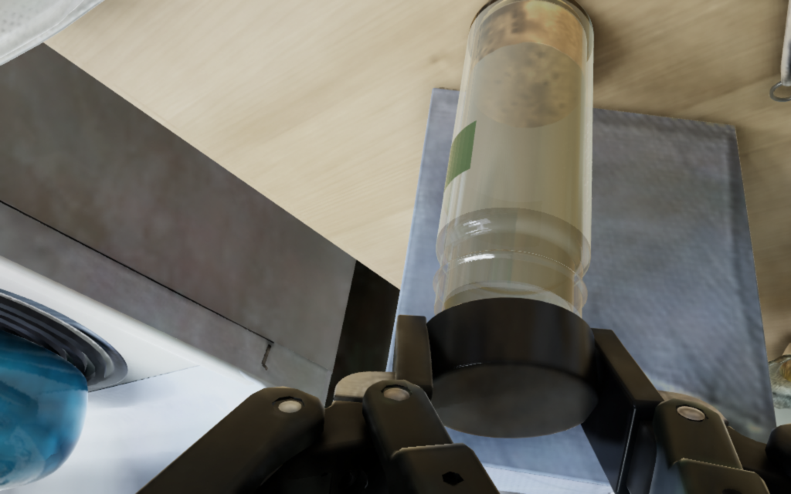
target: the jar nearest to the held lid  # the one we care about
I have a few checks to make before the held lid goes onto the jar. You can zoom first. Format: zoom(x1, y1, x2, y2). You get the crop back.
zoom(370, 170, 640, 440)
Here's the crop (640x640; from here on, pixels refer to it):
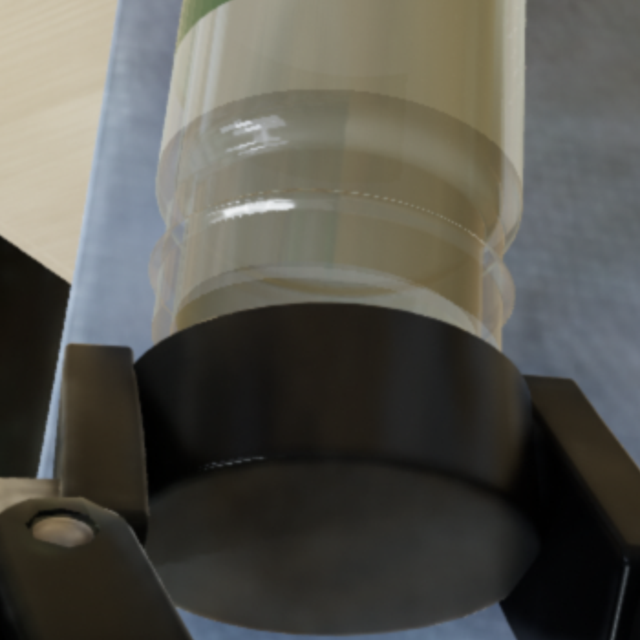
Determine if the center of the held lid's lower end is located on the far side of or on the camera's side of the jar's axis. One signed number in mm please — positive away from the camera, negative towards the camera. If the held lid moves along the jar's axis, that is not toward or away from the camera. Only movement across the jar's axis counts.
-2.0
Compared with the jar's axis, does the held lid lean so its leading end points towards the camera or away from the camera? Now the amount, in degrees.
Away, 5°
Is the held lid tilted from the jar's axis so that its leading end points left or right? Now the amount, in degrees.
Left, 5°
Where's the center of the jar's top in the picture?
x=322, y=353
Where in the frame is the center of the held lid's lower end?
x=319, y=411
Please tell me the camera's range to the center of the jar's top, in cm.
17.1 cm
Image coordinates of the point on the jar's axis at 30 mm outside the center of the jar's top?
x=300, y=634
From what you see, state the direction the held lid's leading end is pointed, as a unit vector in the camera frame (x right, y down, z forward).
[0.07, -0.79, 0.60]
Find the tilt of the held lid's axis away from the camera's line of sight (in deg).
61°
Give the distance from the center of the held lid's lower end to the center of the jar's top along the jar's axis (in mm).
7.6 mm
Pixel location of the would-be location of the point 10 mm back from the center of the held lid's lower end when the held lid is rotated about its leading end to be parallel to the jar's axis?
x=312, y=504
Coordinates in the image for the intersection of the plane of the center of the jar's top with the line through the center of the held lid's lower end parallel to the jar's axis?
x=325, y=344
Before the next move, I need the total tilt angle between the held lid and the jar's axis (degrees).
7°
